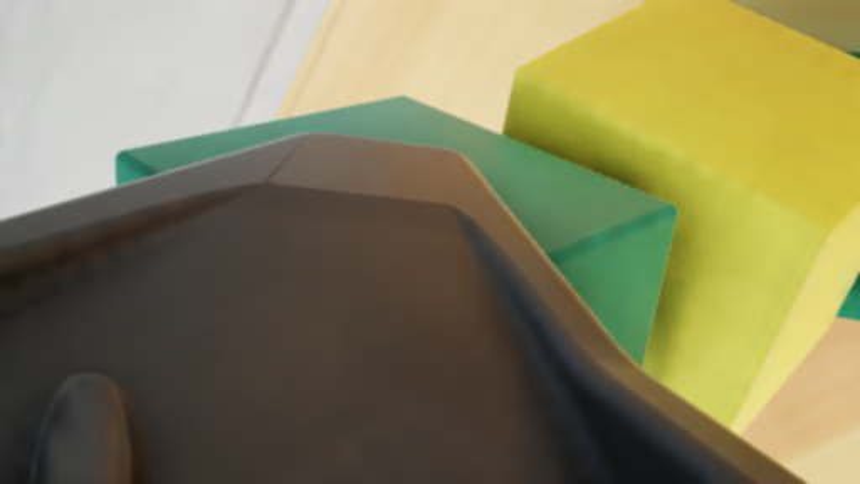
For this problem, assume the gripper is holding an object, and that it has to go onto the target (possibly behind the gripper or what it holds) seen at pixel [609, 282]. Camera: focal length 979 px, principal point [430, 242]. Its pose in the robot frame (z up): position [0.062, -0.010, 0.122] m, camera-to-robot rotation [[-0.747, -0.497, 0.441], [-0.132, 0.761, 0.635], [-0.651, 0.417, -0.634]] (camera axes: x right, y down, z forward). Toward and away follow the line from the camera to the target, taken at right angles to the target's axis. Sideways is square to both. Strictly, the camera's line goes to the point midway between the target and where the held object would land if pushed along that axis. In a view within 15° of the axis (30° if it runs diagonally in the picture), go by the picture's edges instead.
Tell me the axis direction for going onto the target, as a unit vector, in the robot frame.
[0.00, 0.00, -1.00]

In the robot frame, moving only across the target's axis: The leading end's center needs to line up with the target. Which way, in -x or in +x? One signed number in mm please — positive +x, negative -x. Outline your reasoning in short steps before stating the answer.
Move down in the image ≈ 4.7 mm, along [-0.90, 0.44, 0.00]
Move away from the camera ≈ -5.9 mm, along [0.44, 0.90, 0.00]
x: 4.7 × -0.9 + -5.9 × 0.44 = -6.8 mm
Final answer: -6.8

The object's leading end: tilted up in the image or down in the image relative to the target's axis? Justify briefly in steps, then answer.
Leading end at [504, 296]
10 mm back along its center line: [424, 330]
If it were straight, that would be at [430, 351]
The difference has a component of 20.2 px up in the image
At about 12.32 px/mm, that's 20.2 / 12.32 = 1.6 mm
Its back end leans asin(1.6 / 10) = 9° that way, so its leading end points down in the image
Final answer: Down

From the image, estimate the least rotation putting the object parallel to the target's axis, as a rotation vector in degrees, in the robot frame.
[-9, -6, 0]

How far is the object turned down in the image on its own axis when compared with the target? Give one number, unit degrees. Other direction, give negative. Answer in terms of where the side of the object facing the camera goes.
-11

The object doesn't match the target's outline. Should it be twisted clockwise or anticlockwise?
clockwise

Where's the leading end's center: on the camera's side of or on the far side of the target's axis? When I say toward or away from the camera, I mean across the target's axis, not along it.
Far side

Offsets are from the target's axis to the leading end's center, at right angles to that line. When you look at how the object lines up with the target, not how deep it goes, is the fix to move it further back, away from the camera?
No

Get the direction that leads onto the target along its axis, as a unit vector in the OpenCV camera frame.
[0.65, -0.42, 0.63]

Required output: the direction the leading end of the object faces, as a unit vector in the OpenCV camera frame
[0.70, -0.24, 0.67]

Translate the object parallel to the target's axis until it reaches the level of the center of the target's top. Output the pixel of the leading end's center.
[539, 270]

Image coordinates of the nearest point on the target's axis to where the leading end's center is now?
[575, 311]

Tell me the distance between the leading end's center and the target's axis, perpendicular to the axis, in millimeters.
7.5
